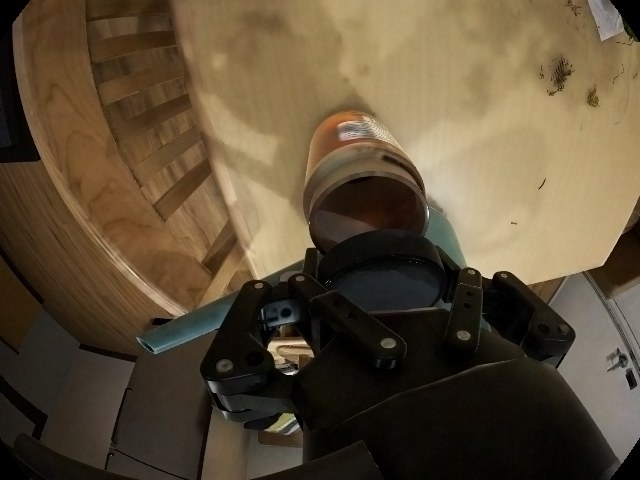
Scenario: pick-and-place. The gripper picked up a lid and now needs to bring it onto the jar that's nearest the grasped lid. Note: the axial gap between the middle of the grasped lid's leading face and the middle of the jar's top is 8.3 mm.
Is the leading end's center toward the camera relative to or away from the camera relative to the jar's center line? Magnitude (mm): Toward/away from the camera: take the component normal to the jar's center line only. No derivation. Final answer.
29.8 mm away

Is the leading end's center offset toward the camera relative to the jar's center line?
no

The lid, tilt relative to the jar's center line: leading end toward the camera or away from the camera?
toward

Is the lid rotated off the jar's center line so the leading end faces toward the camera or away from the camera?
toward
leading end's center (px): [379, 275]
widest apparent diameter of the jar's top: 123 px
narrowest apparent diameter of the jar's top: 98 px
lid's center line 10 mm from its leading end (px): [381, 289]
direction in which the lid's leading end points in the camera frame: [0.00, -0.70, 0.71]
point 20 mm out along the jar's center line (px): [376, 252]
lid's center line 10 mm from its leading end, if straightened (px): [381, 288]
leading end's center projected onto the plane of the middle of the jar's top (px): [377, 265]
